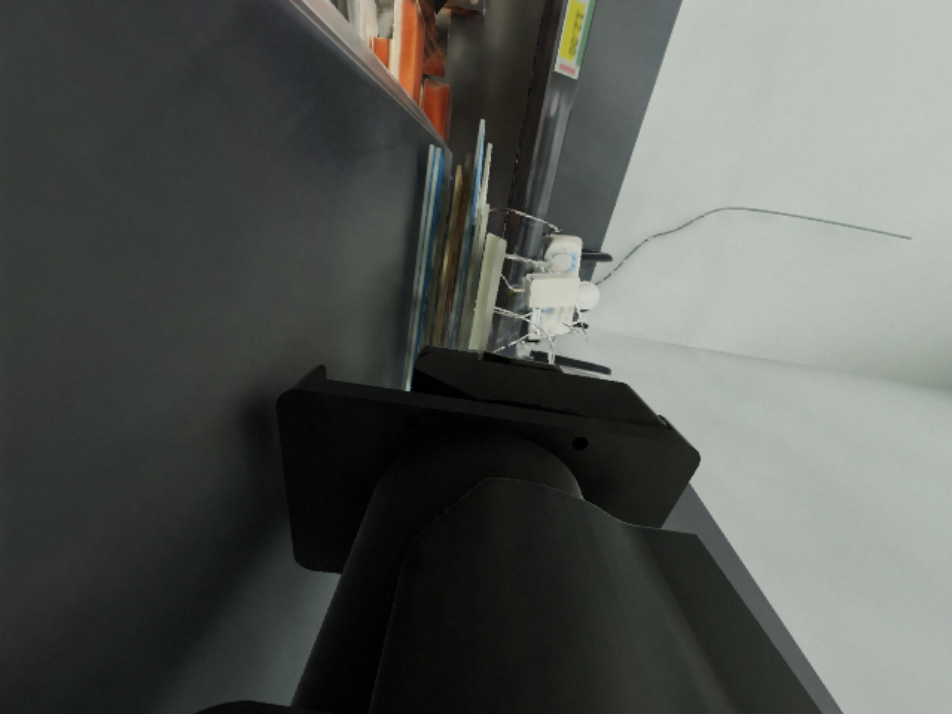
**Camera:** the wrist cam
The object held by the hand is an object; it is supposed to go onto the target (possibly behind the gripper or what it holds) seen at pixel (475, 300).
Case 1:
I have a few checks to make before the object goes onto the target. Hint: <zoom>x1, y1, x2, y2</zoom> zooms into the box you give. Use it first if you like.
<zoom>230, 110, 720, 600</zoom>
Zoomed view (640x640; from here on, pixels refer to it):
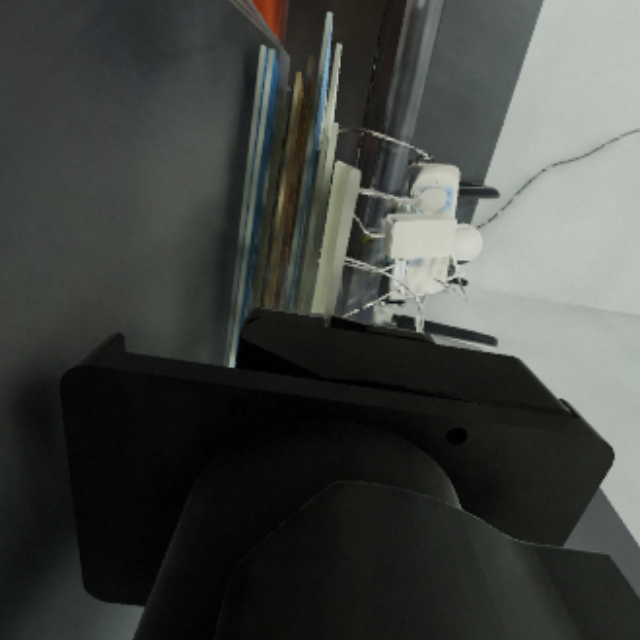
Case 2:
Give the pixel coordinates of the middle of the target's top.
(319, 248)
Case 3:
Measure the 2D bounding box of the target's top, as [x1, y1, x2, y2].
[307, 122, 341, 342]
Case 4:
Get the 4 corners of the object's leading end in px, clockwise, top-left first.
(335, 160), (349, 168), (298, 464), (311, 314)
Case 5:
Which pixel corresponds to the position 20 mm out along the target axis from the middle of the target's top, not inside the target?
(349, 253)
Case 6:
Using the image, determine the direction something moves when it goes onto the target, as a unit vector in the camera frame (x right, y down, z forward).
[-0.99, -0.15, -0.04]
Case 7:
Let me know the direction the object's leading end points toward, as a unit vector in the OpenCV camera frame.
[-0.99, -0.15, -0.05]
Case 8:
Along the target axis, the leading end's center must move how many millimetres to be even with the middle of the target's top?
3.8 mm
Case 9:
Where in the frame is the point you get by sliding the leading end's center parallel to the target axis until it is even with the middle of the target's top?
(316, 273)
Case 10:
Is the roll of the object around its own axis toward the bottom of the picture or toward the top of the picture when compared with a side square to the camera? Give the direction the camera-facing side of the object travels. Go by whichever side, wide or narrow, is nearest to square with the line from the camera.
down
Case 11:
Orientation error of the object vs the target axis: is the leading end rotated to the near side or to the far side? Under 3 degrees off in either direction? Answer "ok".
ok
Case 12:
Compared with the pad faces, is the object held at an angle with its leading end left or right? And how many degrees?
Unclear from this view: probably between 118.0 degrees left and 53.0 degrees left. A closer look or another angle would help.
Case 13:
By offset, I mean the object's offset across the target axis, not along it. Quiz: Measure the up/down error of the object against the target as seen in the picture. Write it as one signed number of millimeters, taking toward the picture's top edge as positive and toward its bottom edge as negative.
-16.6 mm
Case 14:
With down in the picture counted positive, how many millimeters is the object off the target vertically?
16.6 mm
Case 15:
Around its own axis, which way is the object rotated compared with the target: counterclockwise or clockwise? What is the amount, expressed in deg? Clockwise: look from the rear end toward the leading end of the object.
17.3 degrees counterclockwise
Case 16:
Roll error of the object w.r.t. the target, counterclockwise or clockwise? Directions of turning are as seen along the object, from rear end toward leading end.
counterclockwise
